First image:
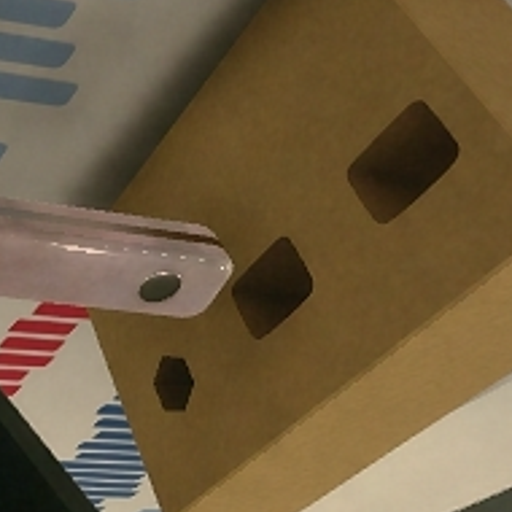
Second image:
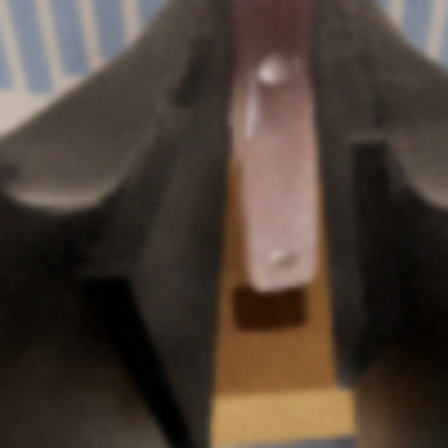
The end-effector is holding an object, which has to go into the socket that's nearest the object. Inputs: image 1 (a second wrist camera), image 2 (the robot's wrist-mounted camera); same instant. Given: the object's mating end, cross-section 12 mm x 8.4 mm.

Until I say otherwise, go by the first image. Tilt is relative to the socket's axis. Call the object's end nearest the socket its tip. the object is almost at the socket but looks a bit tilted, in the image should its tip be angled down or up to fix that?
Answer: its tip should be angled up.
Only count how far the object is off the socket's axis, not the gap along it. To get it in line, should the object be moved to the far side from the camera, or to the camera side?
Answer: To the far side from the camera, 1.4 mm.
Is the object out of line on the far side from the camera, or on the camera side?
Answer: On the camera side, 1.4 mm.
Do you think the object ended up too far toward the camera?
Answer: Yes
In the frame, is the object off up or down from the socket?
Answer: up
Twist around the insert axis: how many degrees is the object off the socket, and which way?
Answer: 8.5°, counterclockwise
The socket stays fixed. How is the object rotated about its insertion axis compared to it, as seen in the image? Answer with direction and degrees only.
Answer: counterclockwise 8.5 degrees
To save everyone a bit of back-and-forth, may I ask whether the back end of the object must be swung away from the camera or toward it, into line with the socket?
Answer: Toward
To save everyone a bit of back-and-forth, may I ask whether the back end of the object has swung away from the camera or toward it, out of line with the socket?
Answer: Away
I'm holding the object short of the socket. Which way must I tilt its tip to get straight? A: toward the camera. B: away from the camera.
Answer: B
